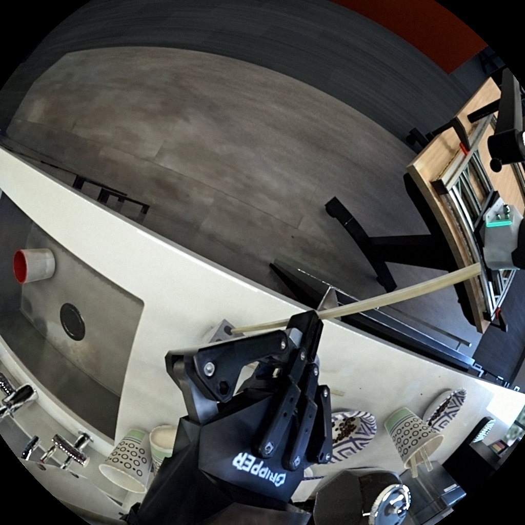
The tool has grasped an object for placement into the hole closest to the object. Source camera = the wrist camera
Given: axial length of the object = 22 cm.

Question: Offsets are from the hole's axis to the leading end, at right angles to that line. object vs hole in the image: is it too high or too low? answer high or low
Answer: low
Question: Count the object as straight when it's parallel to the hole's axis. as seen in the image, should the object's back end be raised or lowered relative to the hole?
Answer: it should be raised.
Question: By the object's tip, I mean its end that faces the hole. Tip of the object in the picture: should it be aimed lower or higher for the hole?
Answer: lower
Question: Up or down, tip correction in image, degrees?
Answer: Down 18°
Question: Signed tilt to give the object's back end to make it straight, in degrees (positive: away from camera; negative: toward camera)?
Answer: +7°
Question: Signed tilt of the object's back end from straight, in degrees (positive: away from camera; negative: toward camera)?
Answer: -7°
